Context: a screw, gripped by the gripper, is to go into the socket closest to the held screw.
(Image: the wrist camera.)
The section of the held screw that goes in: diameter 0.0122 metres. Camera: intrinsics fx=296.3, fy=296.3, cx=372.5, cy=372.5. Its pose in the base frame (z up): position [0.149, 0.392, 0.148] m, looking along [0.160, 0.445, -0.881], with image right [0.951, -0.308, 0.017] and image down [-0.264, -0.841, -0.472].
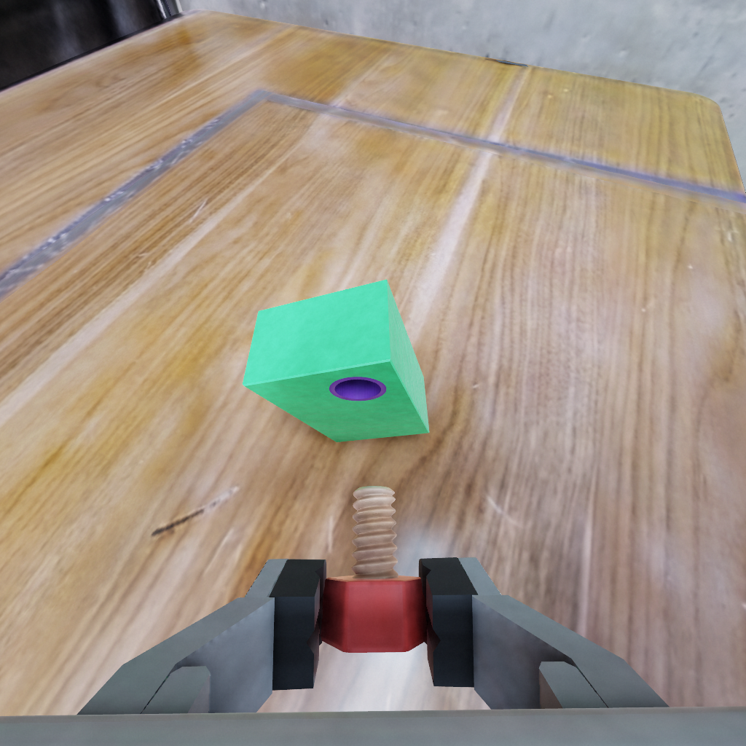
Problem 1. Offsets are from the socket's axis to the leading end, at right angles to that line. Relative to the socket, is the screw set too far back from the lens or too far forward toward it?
Too far back from the lens, 7.8 mm.
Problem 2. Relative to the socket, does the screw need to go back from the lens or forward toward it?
Forward toward the lens, 7.8 mm.
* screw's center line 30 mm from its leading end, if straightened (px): x=375, y=619
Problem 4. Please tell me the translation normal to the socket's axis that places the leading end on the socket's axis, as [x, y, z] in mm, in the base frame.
[-4.7, 1.5, 7.9]
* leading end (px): x=374, y=489
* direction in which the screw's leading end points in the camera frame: [0.00, -0.85, 0.53]
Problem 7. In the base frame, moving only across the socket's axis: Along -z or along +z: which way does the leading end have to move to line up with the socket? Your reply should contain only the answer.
+z
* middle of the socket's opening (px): x=357, y=389
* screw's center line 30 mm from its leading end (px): x=374, y=620
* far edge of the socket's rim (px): x=358, y=399
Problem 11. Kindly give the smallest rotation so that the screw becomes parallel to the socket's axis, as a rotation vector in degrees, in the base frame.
[3, -1, 0]
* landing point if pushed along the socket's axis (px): x=372, y=399
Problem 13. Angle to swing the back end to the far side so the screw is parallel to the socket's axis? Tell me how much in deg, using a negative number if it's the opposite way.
4
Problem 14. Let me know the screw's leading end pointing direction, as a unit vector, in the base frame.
[0.30, 0.95, -0.06]
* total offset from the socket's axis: 9.3 mm
